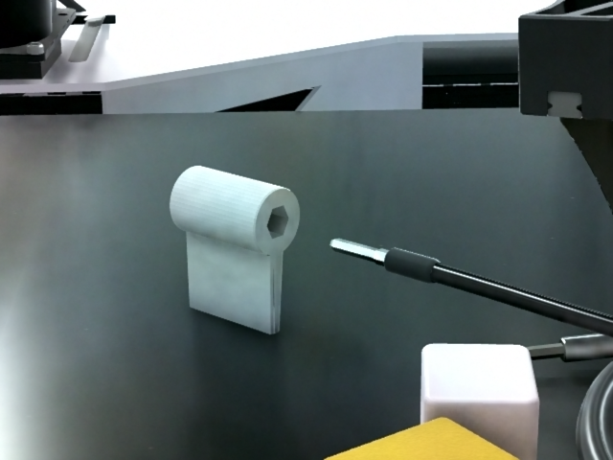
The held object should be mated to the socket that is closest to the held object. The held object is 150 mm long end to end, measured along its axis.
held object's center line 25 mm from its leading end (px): (403, 263)
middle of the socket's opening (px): (277, 222)
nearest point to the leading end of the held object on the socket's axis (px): (334, 237)
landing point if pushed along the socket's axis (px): (276, 227)
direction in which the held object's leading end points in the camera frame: [-0.77, -0.21, 0.60]
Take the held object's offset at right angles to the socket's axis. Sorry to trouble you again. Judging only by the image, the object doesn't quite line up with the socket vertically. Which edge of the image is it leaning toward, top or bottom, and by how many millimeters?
Bottom, 2 mm
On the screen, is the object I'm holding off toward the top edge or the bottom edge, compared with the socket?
bottom
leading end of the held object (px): (332, 243)
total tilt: 0.1°
